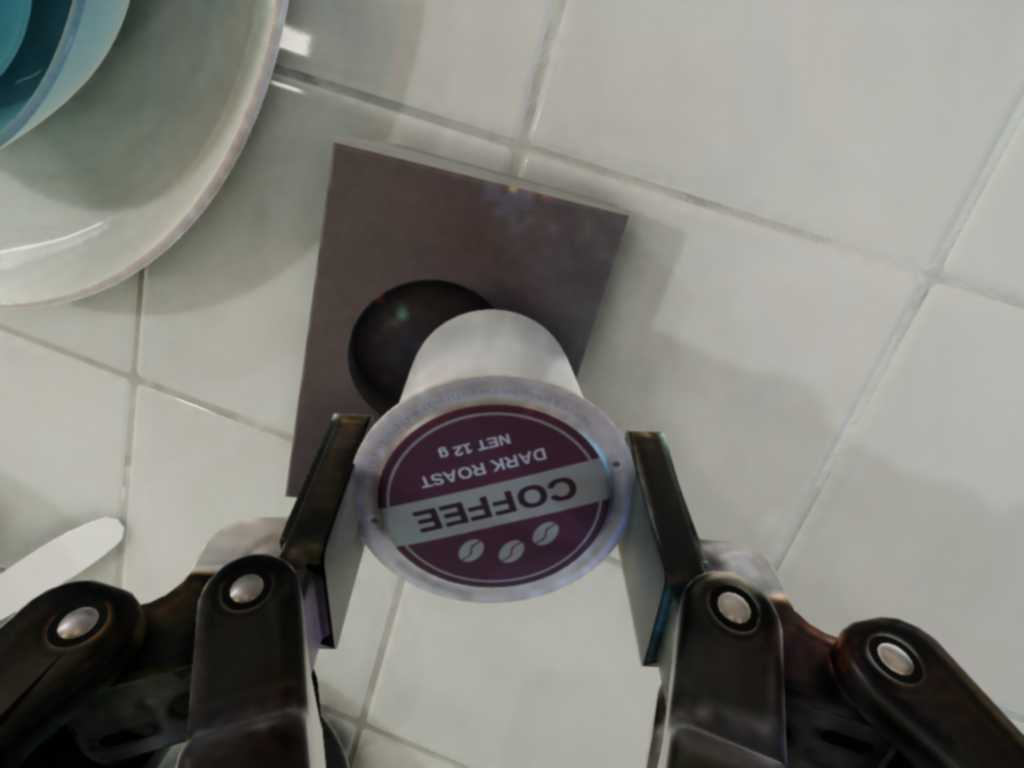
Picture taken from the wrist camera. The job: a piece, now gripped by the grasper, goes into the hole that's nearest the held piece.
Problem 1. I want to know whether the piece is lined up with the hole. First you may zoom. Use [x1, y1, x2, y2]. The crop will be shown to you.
[230, 230, 680, 680]
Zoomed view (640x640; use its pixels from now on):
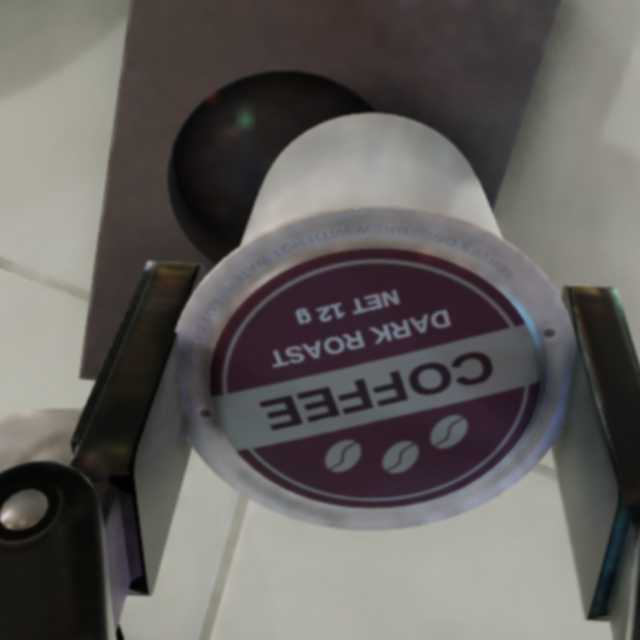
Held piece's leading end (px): (371, 212)
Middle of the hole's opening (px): (286, 182)
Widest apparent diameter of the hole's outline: 232 px
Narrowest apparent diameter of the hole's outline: 212 px
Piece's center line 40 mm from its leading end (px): (375, 360)
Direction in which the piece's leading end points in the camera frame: [-0.04, -0.48, 0.87]
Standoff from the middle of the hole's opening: 8.6 mm
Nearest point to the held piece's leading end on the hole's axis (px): (287, 203)
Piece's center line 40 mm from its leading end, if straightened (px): (408, 343)
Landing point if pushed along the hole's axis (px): (365, 192)
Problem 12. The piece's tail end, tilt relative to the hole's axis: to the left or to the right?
Left
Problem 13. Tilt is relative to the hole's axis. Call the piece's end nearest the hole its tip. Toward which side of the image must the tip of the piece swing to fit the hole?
Left
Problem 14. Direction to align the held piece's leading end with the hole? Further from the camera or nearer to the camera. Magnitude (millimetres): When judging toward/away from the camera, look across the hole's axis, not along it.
Nearer, 4.6 mm
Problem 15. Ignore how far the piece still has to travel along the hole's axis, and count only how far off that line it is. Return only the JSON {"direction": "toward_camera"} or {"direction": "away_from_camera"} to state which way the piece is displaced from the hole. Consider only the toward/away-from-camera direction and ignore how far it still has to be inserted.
{"direction": "away_from_camera"}
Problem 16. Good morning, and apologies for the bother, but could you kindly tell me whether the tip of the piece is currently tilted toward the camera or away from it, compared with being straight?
Toward
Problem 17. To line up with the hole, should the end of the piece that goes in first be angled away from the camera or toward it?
away
